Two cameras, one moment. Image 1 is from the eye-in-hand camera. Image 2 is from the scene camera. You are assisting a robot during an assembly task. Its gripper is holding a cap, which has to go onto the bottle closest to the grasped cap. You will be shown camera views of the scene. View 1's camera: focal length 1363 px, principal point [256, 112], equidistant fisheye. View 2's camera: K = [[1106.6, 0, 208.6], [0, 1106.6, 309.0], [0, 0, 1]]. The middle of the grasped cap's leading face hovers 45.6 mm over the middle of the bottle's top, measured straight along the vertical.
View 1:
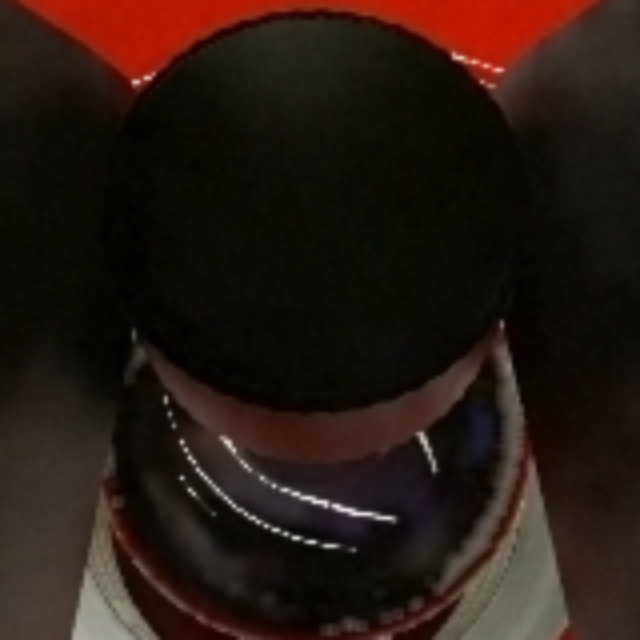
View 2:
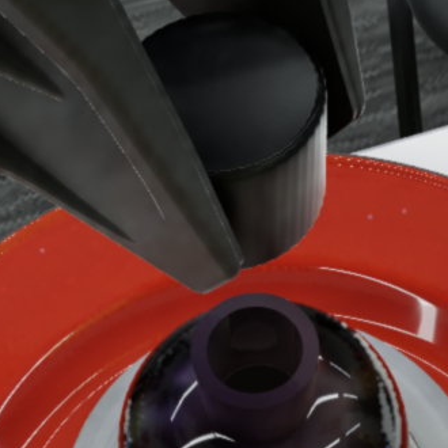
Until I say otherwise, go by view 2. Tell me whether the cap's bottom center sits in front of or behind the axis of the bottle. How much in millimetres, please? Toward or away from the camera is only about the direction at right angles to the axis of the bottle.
2 mm behind
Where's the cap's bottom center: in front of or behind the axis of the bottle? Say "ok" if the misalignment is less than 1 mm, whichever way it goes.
behind
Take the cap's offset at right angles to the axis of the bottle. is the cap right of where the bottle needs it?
no
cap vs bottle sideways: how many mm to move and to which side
2 mm, right
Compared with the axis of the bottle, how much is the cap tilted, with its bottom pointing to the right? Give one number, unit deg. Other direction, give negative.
-1
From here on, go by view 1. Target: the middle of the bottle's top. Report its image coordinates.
[314, 375]
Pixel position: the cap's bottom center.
[317, 285]
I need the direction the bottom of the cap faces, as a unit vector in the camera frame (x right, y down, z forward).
[0.04, 0.39, 0.92]
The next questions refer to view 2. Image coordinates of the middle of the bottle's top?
[254, 349]
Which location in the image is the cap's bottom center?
[226, 188]
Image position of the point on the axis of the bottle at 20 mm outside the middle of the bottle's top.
[249, 291]
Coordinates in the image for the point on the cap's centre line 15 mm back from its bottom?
[220, 118]
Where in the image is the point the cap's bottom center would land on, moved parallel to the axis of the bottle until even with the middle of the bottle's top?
[242, 339]
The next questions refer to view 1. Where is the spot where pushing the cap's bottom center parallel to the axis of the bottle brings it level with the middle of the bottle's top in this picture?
[312, 400]
